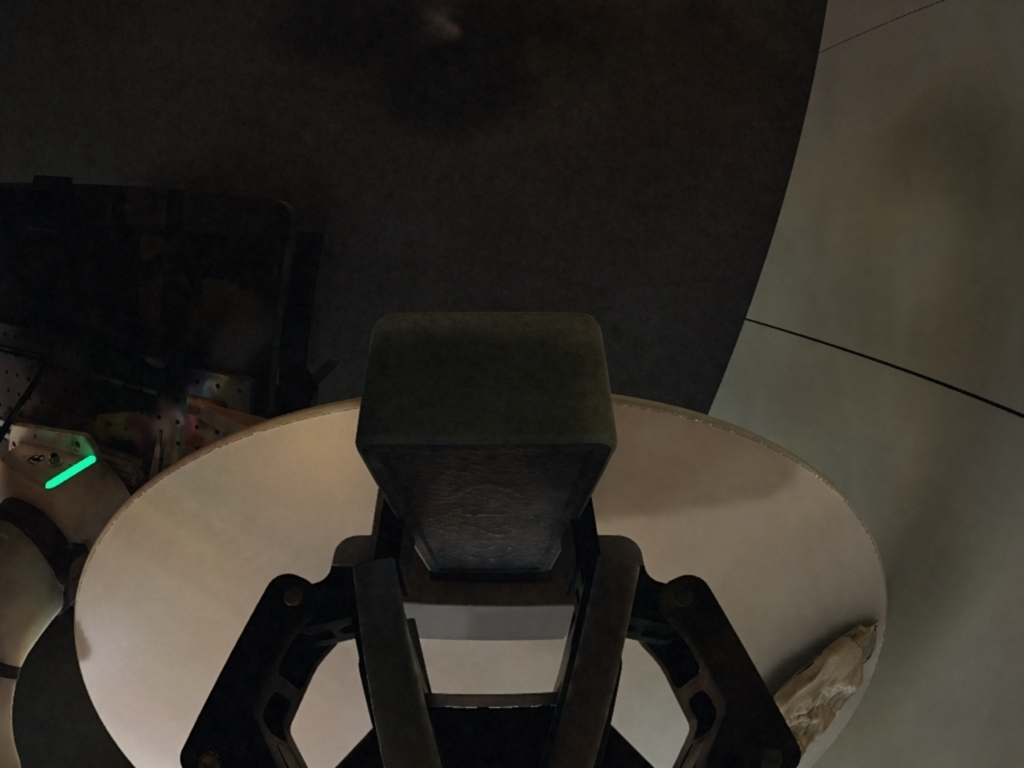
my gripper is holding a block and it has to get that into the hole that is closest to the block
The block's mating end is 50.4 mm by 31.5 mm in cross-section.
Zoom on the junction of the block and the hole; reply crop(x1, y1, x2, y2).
crop(220, 158, 830, 768)
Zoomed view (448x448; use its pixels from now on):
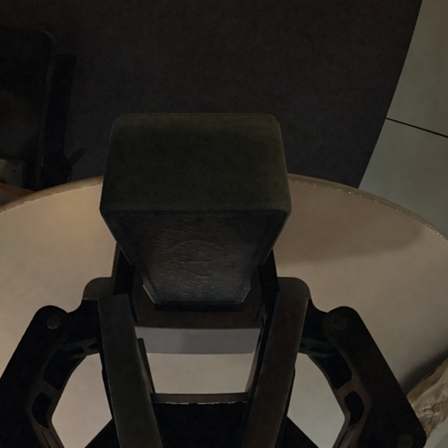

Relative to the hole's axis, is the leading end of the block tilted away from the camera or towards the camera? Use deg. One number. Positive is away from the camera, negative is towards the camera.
18

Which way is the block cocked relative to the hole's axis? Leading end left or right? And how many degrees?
Right, 2°

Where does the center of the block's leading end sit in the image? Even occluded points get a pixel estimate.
[197, 279]

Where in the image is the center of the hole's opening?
[197, 286]

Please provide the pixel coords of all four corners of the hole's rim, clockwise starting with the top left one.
[154, 261], [238, 264], [243, 311], [151, 310]

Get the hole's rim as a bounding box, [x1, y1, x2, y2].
[151, 261, 243, 311]

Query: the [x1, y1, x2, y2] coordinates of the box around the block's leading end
[156, 253, 239, 305]

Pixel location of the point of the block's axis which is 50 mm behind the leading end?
[197, 252]

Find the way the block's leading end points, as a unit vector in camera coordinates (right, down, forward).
[-0.04, 0.53, 0.84]

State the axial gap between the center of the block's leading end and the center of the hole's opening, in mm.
8.2 mm

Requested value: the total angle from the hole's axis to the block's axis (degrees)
18°
